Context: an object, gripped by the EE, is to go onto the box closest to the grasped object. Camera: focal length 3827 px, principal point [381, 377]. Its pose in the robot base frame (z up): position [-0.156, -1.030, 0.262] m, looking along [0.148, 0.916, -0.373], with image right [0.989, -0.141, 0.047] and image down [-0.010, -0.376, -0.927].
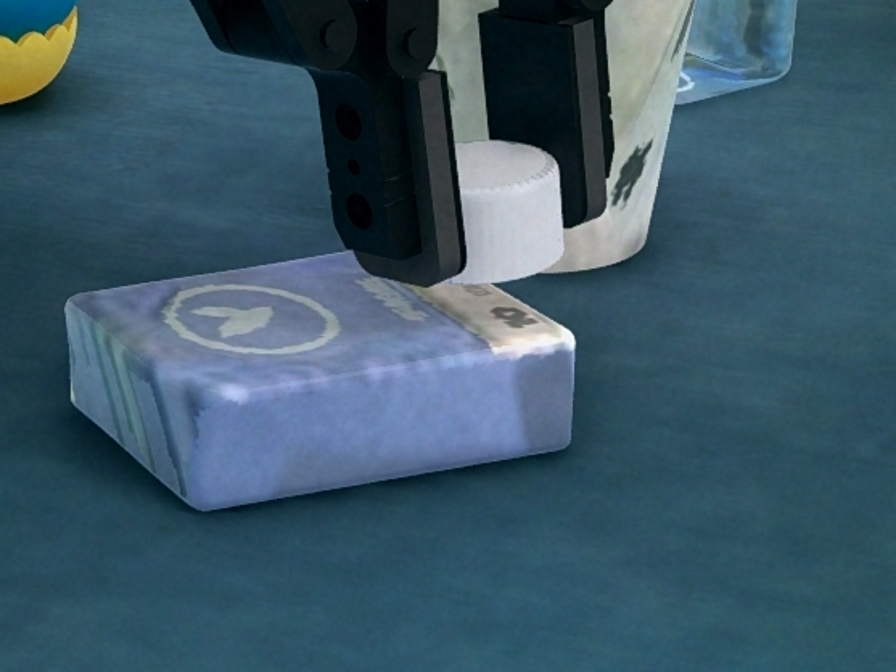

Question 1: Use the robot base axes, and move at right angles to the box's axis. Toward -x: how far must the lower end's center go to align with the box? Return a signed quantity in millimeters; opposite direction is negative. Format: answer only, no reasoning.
29
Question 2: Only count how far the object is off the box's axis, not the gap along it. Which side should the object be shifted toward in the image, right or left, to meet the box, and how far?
Left, 28 mm
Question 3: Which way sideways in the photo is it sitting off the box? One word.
right
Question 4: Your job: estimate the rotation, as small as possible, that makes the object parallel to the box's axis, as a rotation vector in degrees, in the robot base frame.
[0, 6, 0]
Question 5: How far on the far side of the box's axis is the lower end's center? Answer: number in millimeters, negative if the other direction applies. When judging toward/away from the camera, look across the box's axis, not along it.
10
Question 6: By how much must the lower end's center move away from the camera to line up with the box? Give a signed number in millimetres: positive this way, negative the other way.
-10
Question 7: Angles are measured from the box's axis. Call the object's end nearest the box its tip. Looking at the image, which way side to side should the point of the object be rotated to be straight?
Left
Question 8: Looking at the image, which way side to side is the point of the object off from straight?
Right
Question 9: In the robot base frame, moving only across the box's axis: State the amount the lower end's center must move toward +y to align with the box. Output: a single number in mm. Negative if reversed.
-6
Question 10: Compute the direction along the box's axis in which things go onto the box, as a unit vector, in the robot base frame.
[0.00, 0.00, -1.00]
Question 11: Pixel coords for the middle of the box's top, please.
[317, 310]
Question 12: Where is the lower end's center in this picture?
[479, 254]
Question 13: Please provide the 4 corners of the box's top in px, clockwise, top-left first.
[59, 292], [425, 236], [576, 329], [195, 394]
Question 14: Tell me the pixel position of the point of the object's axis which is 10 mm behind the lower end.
[476, 201]
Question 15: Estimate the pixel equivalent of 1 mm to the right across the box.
5.7
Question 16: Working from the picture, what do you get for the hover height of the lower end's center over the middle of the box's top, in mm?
8
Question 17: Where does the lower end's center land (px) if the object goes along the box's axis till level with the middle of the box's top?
[477, 298]
